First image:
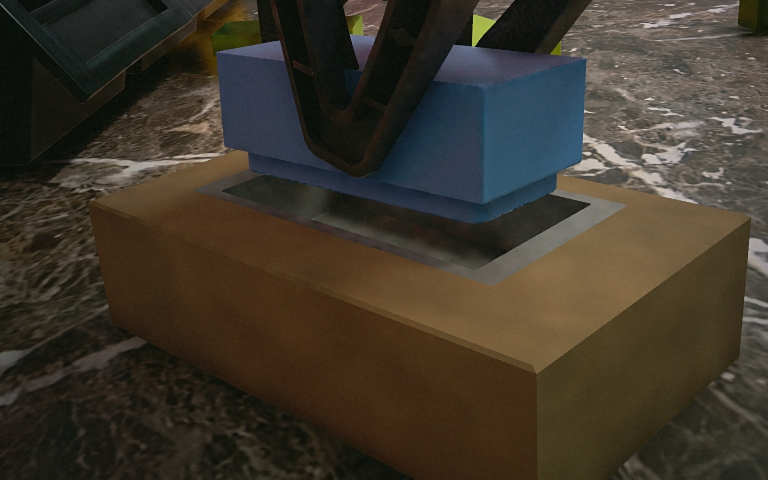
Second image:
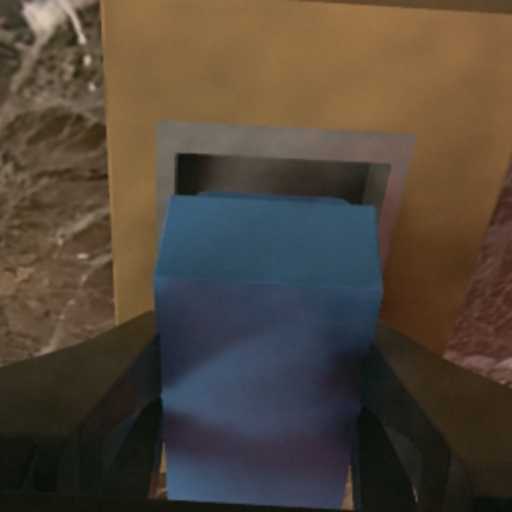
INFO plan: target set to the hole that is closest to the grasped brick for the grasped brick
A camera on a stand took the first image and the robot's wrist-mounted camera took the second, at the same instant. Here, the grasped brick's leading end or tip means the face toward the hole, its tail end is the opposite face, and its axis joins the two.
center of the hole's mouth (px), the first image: (395, 197)
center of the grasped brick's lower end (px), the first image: (395, 178)
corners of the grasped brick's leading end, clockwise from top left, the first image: (242, 169), (332, 142), (563, 188), (479, 227)
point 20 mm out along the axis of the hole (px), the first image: (388, 96)
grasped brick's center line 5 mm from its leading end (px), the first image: (394, 153)
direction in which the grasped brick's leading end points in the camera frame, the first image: [0.03, 0.94, 0.34]
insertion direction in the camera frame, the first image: [0.07, 0.92, 0.40]
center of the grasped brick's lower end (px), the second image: (265, 323)
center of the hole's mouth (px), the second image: (265, 309)
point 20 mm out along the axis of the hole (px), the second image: (269, 392)
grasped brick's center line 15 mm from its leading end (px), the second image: (261, 386)
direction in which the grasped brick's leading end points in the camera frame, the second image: [0.05, -0.69, 0.72]
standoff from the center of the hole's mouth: 3.7 mm
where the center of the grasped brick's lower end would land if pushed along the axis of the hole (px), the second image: (264, 309)
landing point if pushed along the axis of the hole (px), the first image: (396, 196)

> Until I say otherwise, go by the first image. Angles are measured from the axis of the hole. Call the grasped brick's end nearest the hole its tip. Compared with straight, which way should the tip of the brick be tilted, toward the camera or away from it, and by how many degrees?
Away from the camera, 3.3°

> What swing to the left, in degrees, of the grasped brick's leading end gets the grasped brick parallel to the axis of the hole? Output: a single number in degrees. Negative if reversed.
-2.6

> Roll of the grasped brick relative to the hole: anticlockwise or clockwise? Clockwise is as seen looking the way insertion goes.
anticlockwise
